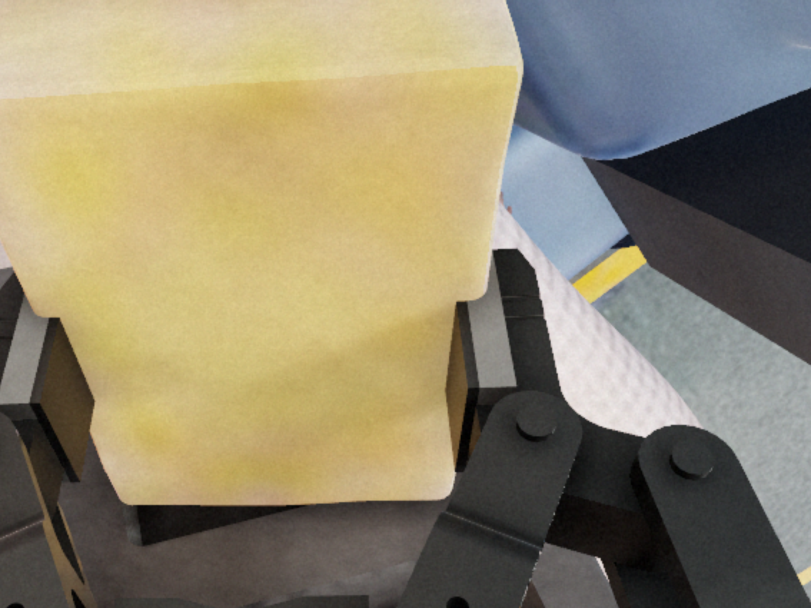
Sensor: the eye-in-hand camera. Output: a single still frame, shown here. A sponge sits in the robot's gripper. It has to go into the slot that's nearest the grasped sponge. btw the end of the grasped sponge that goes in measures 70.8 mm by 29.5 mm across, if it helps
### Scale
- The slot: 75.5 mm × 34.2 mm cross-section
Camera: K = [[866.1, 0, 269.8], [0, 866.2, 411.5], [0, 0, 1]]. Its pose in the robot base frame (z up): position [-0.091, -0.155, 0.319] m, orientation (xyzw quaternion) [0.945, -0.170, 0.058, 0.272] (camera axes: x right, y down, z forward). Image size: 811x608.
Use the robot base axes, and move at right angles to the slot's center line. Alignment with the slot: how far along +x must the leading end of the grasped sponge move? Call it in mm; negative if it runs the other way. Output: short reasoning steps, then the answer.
Move right ≈ 0.2 mm, along [0.97, -0.20, 0.16]
Move to the far side ≈ 3.0 mm, along [0.22, 0.33, -0.92]
x: 0.2 × 0.97 + 3.0 × 0.22 = 0.9 mm
Answer: 0.9
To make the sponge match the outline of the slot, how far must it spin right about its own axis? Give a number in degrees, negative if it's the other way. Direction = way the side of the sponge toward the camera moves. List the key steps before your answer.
Across its leading end, its midline runs from (128, 455) to (445, 446)
Matched to the slot, that would run from (129, 491) to (435, 411)
So it's rolled about 16° left
Answer: 16
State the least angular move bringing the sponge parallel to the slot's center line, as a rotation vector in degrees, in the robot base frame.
[-1, 0, -1]
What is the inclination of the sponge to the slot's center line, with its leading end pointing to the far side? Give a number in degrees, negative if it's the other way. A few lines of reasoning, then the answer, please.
If it were straight, the sponge would be seen about 34° from end-on
It's seen about 34° from end-on
Its rear end leans 34 - 34 = 0°
Answer: 0
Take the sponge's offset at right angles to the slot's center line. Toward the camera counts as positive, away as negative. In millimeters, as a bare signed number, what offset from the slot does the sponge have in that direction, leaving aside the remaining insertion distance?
3.0
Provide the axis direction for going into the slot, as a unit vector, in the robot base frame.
[-0.13, -0.92, -0.37]
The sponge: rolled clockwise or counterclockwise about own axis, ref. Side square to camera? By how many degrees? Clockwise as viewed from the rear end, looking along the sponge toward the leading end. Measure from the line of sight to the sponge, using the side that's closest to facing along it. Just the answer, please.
7° clockwise
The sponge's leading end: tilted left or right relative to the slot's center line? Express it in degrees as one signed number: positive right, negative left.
1
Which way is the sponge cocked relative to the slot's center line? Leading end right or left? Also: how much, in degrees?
1° right
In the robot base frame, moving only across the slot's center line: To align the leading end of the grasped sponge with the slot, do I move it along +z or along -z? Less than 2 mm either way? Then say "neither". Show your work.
Move right ≈ 0.2 mm, along [0.97, -0.20, 0.16]
Move to the far side ≈ 3.0 mm, along [0.22, 0.33, -0.92]
z: 0.2 × 0.16 + 3.0 × -0.92 = -2.7 mm
Answer: -z
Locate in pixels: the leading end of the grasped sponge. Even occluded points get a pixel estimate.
(284, 450)
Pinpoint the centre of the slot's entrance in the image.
(284, 441)
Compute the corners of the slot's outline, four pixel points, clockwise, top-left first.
(107, 422), (419, 347), (474, 462), (129, 551)
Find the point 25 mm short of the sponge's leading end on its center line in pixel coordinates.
(275, 380)
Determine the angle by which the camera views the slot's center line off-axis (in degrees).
35
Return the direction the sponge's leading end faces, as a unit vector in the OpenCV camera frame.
[0.09, 0.58, 0.81]
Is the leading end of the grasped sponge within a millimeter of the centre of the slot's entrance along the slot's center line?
yes
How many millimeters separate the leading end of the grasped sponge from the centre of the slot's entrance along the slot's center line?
0.9 mm
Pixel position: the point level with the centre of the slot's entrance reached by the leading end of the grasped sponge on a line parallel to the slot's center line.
(285, 453)
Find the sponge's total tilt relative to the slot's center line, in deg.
1
